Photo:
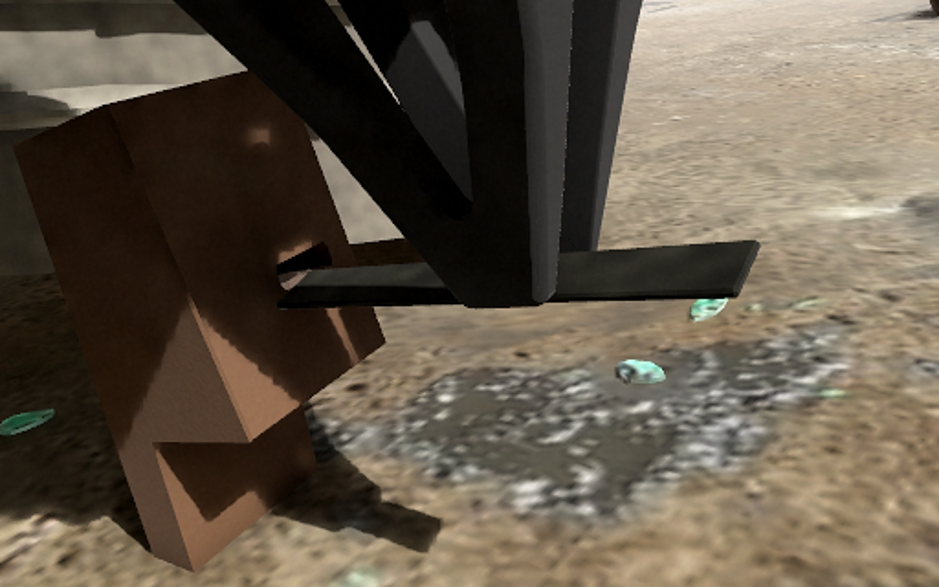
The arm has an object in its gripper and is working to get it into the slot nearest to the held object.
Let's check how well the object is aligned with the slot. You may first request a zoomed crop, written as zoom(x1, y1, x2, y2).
zoom(170, 130, 510, 470)
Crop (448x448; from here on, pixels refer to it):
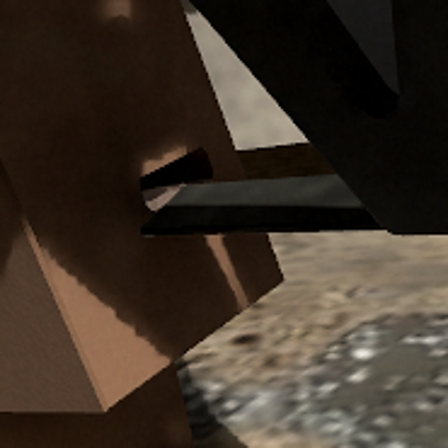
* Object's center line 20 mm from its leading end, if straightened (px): (267, 193)
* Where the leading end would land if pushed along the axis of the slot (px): (158, 211)
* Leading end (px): (164, 210)
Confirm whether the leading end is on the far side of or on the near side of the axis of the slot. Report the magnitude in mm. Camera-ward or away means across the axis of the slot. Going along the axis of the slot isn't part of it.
4.8 mm to the near side
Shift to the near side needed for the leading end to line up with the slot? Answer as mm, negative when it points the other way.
-4.8
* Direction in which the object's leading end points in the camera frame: [-0.78, 0.03, 0.63]
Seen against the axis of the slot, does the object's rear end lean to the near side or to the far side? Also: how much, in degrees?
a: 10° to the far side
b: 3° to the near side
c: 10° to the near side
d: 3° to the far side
b
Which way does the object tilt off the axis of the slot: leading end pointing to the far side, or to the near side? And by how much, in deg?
3° to the far side
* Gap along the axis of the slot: 1.3 mm
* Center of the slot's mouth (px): (177, 178)
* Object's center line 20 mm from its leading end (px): (263, 205)
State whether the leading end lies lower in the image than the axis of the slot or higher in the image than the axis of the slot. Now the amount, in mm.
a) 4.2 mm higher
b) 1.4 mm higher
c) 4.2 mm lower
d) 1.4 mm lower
c
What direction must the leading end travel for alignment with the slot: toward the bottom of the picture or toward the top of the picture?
Up
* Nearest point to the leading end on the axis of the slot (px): (183, 176)
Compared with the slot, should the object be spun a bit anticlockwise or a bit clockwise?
clockwise
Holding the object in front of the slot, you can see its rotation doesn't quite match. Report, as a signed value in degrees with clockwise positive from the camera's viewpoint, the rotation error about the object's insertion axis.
-14 degrees
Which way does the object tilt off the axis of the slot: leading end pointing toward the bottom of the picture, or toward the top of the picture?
Up
